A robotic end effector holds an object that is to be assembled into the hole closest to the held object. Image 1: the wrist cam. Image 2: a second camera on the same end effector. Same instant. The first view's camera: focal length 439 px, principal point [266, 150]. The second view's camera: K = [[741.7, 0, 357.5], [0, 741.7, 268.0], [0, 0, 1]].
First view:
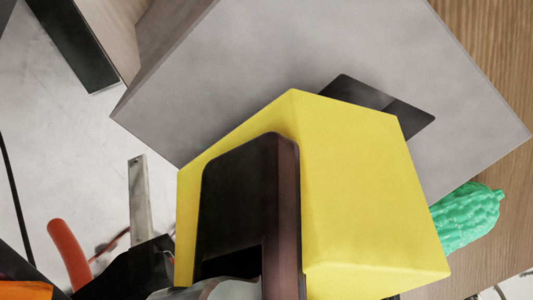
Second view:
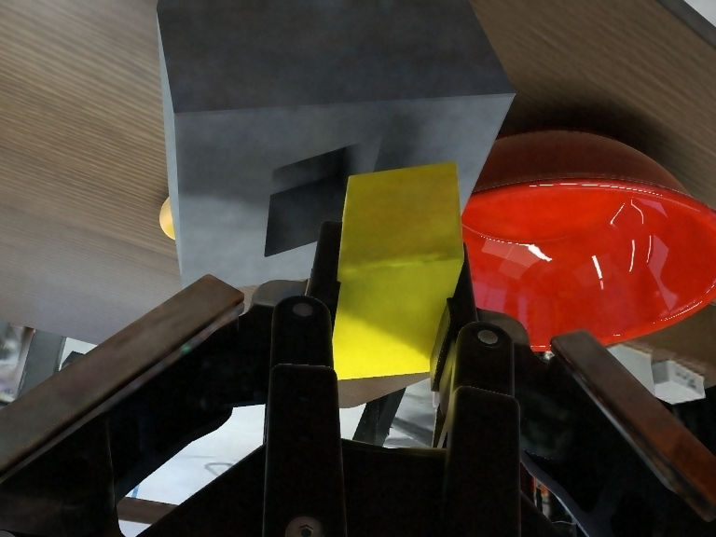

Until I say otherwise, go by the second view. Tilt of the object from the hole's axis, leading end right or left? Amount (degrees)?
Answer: 15° right

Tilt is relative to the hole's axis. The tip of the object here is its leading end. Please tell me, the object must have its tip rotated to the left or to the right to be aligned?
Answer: To the left.

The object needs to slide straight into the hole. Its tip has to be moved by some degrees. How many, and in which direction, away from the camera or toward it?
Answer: 19 degrees, toward the camera.

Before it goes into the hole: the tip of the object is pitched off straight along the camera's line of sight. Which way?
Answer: Away from the lens
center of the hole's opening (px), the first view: [332, 143]
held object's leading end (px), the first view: [282, 144]
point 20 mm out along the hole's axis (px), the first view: [344, 185]
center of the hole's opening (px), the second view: [318, 201]
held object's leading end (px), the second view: [390, 226]
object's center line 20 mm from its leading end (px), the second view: [387, 275]
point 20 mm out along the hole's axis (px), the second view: [335, 258]
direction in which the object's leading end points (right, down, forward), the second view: [0.07, -0.67, 0.74]
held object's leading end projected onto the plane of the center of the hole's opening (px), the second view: [376, 185]
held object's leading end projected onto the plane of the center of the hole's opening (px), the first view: [279, 117]
